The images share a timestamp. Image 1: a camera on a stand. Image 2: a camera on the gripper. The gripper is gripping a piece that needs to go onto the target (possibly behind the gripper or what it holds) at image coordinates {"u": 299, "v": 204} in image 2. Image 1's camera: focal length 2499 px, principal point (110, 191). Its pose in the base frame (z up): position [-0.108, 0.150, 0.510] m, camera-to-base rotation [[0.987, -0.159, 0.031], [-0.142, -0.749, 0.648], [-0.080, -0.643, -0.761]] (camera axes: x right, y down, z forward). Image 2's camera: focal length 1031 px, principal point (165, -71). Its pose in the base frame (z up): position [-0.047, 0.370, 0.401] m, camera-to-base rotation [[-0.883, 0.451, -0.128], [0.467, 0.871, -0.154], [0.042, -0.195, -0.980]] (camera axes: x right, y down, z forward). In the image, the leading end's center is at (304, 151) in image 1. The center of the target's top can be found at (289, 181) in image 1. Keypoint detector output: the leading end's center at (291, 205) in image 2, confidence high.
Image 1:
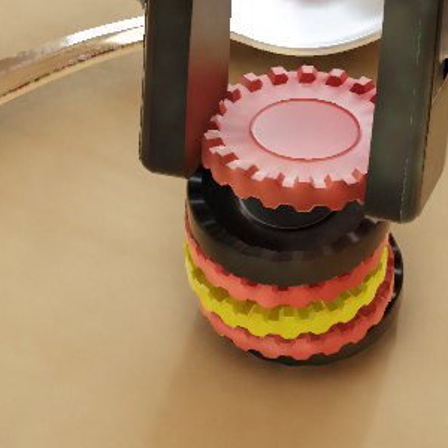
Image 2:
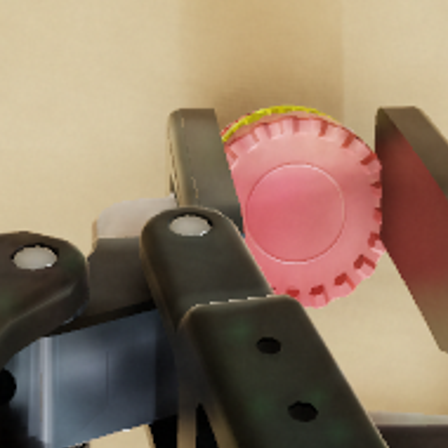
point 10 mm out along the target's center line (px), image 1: (287, 138)
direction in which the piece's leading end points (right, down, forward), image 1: [0.01, 0.81, 0.58]
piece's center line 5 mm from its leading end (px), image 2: (297, 215)
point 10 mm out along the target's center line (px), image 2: (310, 208)
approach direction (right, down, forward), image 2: [-0.04, 0.20, 0.98]
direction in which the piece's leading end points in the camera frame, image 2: [-0.06, -0.06, 1.00]
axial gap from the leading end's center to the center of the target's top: 8.6 mm
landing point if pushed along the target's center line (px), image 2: (283, 201)
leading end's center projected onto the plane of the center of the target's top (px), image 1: (305, 188)
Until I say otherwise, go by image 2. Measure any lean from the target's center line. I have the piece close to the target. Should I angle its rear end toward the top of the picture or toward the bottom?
Top
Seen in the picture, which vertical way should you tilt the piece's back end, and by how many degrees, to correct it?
Up, 14.6°
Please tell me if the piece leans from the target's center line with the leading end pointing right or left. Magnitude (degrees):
1.2° left
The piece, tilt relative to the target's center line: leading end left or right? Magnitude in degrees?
1.2° left
